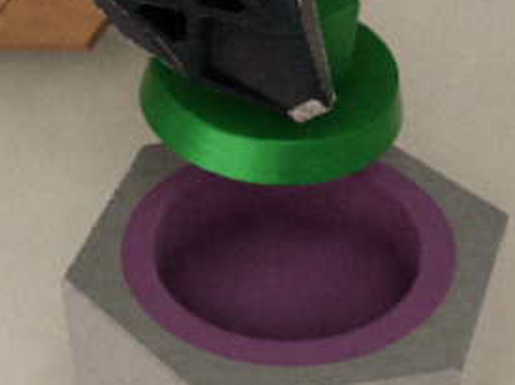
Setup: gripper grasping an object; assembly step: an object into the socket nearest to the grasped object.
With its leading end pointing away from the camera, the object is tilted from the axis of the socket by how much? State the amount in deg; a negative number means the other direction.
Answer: 2
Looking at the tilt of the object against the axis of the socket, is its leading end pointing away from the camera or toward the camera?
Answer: Away
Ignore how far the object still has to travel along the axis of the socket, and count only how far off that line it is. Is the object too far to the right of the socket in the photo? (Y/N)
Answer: N
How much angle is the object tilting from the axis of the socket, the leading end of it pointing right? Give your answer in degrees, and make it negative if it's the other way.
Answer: -6
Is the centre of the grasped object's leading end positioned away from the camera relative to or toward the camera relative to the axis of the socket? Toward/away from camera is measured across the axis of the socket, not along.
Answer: Away
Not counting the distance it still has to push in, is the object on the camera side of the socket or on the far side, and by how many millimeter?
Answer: On the far side, 11.4 mm.
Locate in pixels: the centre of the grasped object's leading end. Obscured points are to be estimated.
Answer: [269, 100]
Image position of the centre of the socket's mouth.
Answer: [285, 245]
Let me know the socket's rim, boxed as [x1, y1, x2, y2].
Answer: [152, 161, 421, 341]
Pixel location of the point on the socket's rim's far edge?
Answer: [285, 161]
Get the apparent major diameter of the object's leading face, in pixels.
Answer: 265 px
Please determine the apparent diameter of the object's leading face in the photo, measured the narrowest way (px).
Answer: 162 px
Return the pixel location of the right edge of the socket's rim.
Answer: [421, 246]
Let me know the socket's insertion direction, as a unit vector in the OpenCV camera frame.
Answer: [0.10, 0.75, 0.66]
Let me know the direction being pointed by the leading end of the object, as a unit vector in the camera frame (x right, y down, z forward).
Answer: [0.00, 0.72, 0.69]
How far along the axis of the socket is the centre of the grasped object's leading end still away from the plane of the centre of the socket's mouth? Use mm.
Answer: 20.8 mm
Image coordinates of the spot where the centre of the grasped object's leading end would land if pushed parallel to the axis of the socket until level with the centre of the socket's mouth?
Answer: [269, 199]
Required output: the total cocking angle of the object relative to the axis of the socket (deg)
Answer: 6 degrees
